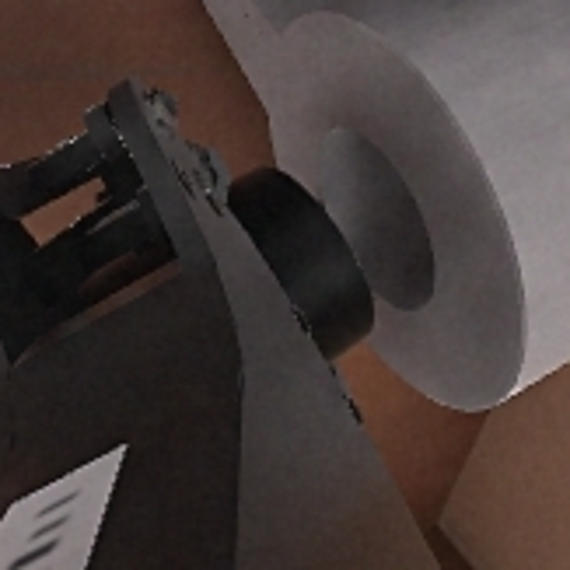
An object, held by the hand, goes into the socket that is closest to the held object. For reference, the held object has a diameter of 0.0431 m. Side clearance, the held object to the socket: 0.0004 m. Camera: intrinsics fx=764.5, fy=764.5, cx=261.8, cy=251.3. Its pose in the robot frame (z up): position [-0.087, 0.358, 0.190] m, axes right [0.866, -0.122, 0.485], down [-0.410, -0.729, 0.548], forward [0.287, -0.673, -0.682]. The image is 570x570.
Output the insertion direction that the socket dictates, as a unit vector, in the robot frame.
[1.00, 0.00, 0.00]

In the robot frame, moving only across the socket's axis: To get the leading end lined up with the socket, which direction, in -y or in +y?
-y

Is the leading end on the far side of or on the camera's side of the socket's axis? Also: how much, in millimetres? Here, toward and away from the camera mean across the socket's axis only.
Camera's side, 2.9 mm

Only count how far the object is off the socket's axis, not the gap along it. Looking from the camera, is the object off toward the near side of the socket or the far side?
Near side

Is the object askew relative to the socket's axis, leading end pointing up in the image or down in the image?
Up

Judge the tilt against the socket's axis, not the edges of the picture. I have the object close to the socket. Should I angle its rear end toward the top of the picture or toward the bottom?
Top

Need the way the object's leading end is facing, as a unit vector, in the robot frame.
[0.99, 0.08, -0.10]

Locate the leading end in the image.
(308, 252)

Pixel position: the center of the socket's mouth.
(371, 221)

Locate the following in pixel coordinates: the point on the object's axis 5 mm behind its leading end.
(289, 265)

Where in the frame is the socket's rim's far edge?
(337, 238)

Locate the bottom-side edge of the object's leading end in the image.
(363, 338)

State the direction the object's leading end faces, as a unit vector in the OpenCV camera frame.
[0.80, -0.52, 0.30]

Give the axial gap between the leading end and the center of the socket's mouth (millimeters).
17.5 mm

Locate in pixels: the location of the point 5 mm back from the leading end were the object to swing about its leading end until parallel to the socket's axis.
(288, 262)

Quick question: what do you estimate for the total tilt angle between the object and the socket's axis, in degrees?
7.4°
